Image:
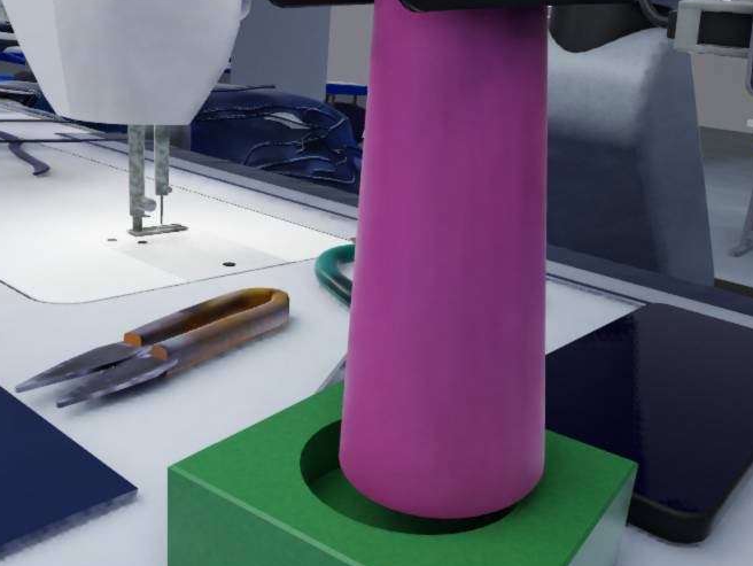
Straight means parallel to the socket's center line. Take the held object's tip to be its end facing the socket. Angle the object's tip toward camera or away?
toward
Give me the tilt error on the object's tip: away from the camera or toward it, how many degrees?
Away from the camera, 4°
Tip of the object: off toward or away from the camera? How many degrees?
Away, 4°
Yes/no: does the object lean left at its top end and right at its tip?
yes
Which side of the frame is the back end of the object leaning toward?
Left
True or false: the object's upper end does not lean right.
true
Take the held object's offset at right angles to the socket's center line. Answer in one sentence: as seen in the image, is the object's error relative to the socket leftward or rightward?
Its error is rightward.
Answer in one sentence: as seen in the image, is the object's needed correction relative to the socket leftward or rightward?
Its needed correction is leftward.
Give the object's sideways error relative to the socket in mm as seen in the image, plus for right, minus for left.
+5.0 mm
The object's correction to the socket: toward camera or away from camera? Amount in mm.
Toward camera, 1.1 mm.
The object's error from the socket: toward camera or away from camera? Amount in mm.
Away from camera, 1.1 mm.
